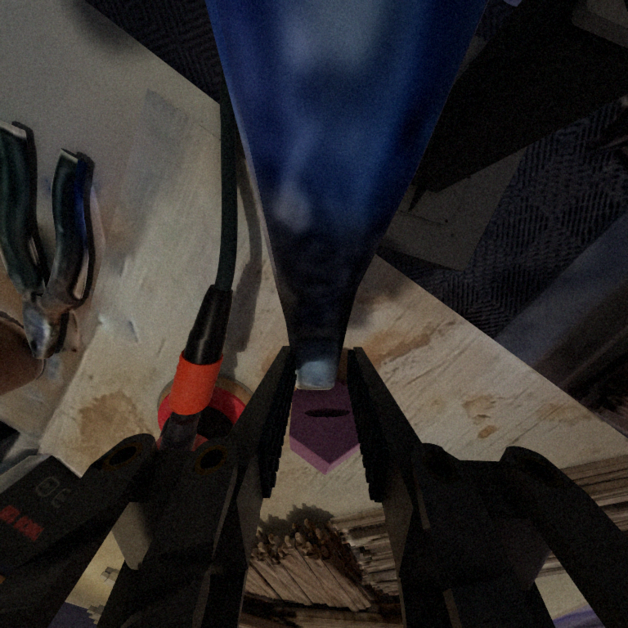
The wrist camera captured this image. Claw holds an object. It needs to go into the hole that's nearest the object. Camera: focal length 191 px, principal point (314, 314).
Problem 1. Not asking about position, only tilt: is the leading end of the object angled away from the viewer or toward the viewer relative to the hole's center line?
away
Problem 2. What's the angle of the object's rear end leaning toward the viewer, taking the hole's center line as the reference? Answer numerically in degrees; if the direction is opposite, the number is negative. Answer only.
8.9
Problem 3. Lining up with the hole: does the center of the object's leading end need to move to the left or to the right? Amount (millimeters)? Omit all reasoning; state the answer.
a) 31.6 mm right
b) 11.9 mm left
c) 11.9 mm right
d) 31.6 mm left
c
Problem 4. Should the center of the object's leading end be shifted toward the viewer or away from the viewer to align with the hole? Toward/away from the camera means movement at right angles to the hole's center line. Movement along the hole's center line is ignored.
toward
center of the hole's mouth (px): (327, 412)
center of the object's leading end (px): (314, 389)
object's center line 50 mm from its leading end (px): (318, 357)
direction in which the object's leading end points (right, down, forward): [-0.04, 0.64, 0.77]
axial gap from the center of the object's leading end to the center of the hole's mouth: 9.0 mm
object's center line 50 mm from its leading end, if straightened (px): (319, 344)
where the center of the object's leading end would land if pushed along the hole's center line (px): (313, 395)
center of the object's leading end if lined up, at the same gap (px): (328, 407)
